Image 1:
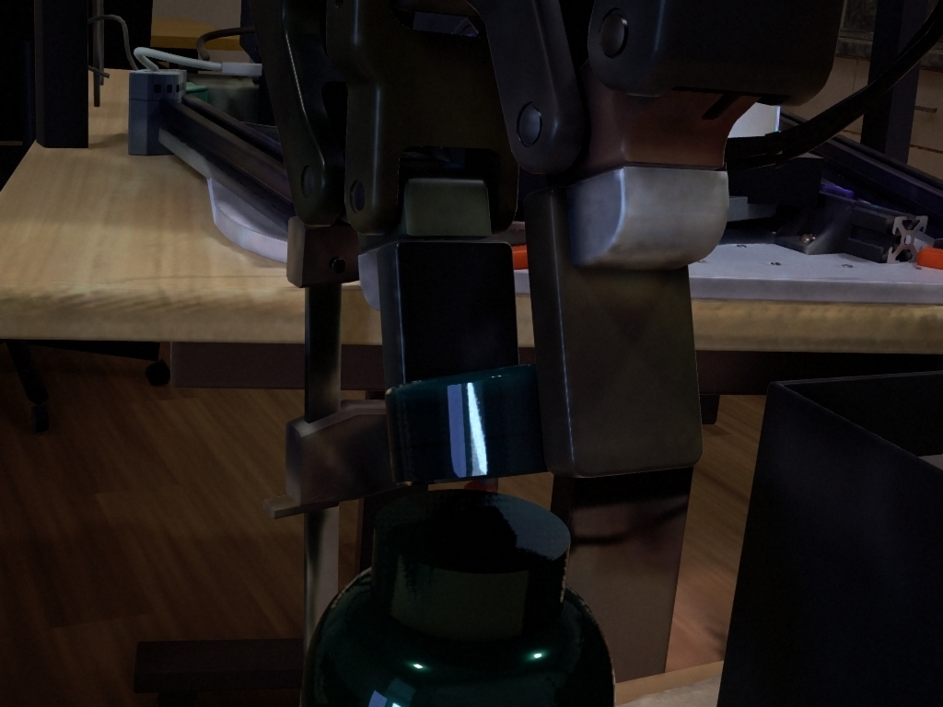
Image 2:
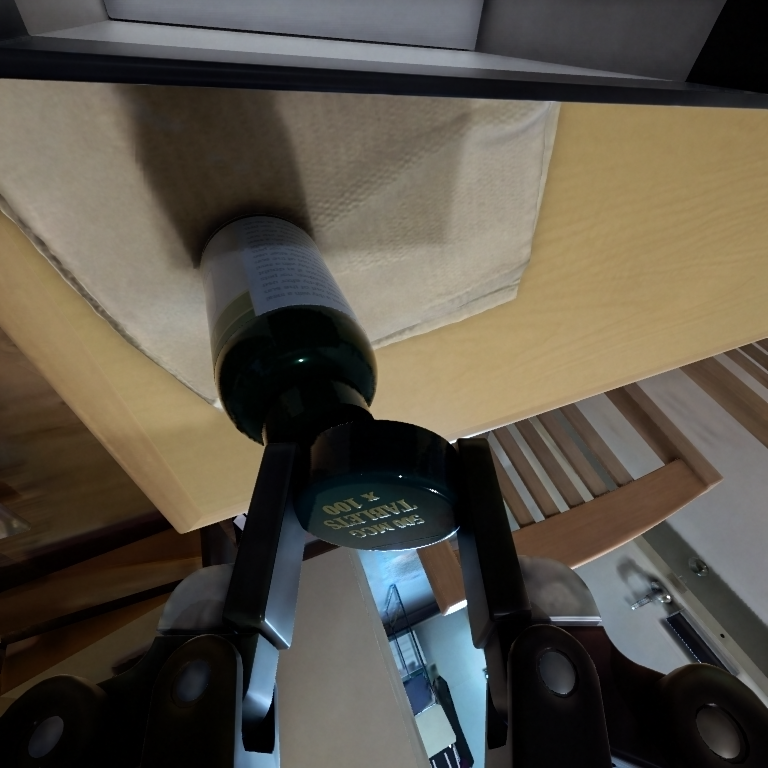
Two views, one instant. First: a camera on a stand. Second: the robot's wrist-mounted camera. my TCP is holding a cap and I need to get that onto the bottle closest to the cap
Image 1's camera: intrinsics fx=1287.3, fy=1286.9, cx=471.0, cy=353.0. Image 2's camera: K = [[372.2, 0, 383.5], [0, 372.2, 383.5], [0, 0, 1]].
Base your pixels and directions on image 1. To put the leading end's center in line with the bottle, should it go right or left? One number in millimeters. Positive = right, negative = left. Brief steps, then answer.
Leading end at (530, 468), bottle at (472, 528)
Gap along the axis ≈ 14.1 mm
Pushed straight on, it lands at (521, 556)
Its miss has a component of 51.0 px right
Scale that way ≈ 6.61 px/mm
Offset = 51.0 / 6.61 = 7.7 mm
=> -7.7
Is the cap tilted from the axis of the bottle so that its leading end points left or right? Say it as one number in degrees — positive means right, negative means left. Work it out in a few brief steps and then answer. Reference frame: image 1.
Leading end at (530, 468)
10 mm back along its center line: (521, 400)
If it were straight, that would be at (536, 403)
The difference has a component of 14.8 px left
At about 6.95 px/mm, that's 14.8 / 6.95 = 2.1 mm
Its rear end leans asin(2.1 / 10) = 12° that way, so its leading end points right
=> 12
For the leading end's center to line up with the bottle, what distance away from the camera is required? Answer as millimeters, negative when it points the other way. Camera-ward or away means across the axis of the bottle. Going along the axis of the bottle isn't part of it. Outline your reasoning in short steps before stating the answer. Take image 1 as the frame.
Image 1: leading end at (530, 468), bottle at (472, 528)
Image 2: leading end at (380, 467), bottle at (324, 442)
Let g be the gap along the axis, d the offset away from image 1's camera, and s the offset to the right in image 1
s ≈ 7.7 mm
In image 1 it looks 9.3 mm out along the axis: 0.91 g + 0.42 d - 0.01 s = 9.3
In image 2 it looks 11.2 mm across the axis (right is positive): -0.81 d + 0.59 s = 11.2
Solving: g = 14.1 mm, d = -8.2 mm
=> 8.2
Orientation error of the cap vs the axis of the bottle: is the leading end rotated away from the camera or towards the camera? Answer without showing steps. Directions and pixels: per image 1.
towards
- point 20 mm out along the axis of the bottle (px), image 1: (483, 406)
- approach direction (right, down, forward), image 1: [-0.08, 0.95, 0.29]
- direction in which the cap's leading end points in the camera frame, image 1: [0.12, 0.99, -0.06]
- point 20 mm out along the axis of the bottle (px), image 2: (346, 507)
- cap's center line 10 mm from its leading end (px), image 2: (379, 504)
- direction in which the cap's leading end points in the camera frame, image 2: [0.02, -0.72, 0.69]
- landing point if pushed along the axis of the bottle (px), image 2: (361, 425)
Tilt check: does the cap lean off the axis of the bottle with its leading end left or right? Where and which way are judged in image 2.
right
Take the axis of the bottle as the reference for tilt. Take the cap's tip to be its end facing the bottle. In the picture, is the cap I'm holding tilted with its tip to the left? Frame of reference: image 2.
No
